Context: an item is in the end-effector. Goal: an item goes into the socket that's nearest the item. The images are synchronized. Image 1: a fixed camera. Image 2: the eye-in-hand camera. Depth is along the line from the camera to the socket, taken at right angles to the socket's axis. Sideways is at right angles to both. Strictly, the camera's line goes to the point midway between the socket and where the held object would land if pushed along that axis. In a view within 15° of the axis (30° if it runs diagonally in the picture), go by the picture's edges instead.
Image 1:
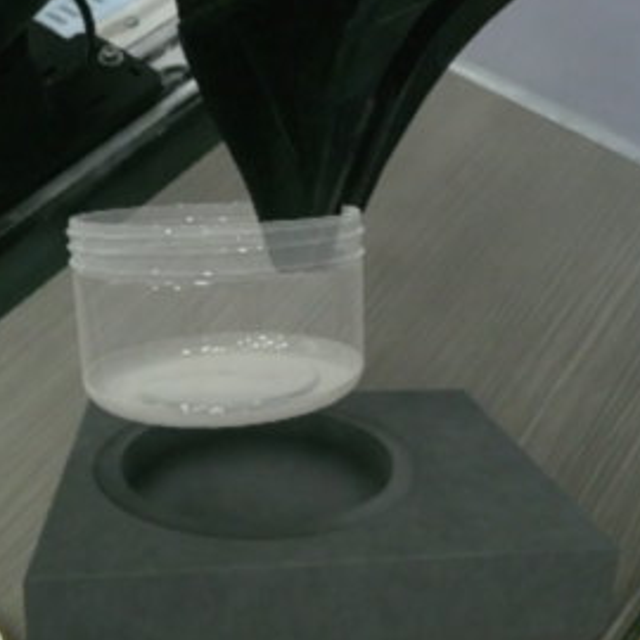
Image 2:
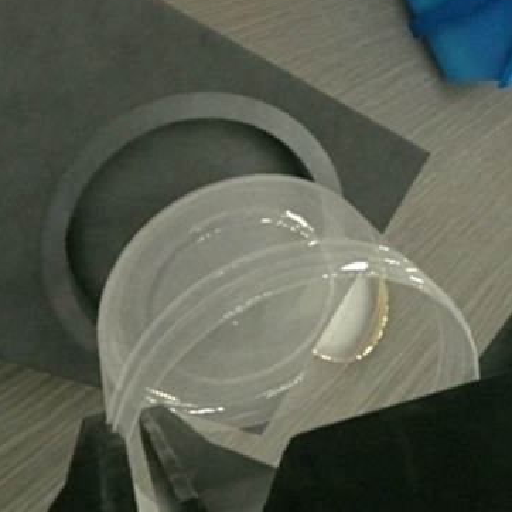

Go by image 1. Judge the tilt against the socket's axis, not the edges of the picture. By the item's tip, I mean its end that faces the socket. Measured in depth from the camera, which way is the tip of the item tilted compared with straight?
Toward the camera

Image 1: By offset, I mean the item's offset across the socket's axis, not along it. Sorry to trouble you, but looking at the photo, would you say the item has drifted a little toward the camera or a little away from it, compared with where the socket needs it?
away

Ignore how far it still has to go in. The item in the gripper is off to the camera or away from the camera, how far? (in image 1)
Away from the camera, 2 mm.

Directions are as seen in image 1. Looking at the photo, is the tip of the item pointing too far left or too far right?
It's pointing too far right.

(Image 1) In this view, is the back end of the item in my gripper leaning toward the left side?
Yes

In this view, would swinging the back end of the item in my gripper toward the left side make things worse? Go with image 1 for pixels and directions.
Yes

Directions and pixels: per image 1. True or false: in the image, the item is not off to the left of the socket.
False
